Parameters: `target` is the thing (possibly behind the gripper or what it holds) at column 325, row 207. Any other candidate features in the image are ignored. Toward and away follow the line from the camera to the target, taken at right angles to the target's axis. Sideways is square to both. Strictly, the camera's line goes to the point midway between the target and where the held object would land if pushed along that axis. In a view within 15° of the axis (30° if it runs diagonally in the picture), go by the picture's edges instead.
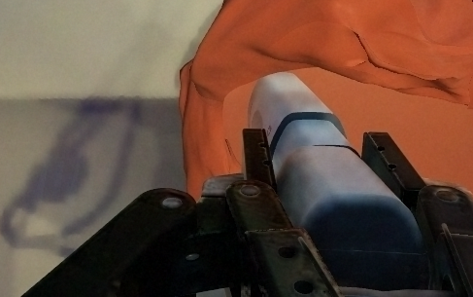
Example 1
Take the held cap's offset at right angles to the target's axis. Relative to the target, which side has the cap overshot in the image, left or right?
Left

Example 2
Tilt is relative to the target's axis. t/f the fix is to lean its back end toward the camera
false

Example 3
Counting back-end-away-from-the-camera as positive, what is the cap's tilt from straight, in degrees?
-6 degrees
